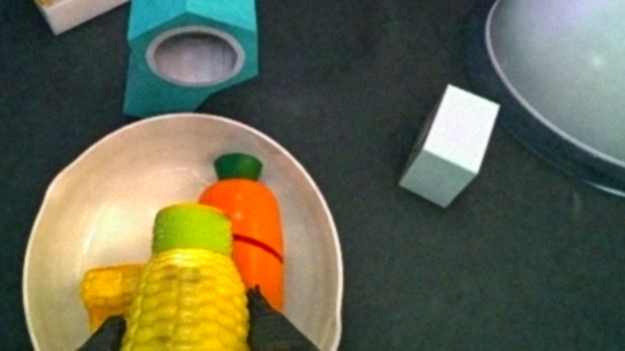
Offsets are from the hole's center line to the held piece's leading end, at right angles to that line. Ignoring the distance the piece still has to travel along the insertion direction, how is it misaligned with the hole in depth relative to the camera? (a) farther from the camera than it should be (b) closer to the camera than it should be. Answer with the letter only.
b
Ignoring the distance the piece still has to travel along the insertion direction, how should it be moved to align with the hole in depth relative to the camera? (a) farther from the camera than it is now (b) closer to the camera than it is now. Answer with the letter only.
a
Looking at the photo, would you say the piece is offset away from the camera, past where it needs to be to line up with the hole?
No
